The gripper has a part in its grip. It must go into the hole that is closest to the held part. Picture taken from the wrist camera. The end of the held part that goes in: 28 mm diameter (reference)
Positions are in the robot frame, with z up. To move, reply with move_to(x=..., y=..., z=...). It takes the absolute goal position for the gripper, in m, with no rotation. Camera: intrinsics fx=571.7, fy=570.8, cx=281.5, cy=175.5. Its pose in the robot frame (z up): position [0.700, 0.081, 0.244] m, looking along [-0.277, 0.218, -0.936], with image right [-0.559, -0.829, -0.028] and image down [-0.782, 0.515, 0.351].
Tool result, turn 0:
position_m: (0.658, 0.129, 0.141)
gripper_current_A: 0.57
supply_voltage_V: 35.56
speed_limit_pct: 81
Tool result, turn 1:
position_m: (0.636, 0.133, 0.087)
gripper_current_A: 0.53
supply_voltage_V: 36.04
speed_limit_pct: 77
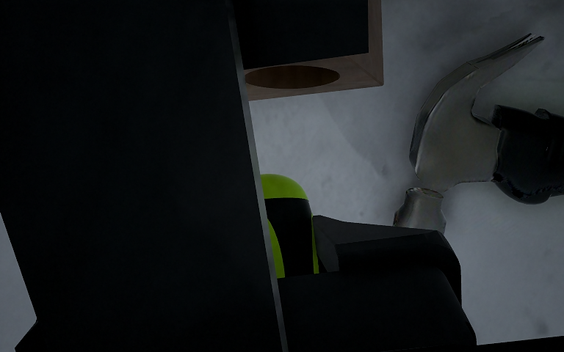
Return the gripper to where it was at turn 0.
move_to(x=0.658, y=0.129, z=0.141)
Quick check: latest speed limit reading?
77%
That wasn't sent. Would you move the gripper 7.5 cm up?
move_to(x=0.636, y=0.133, z=0.162)
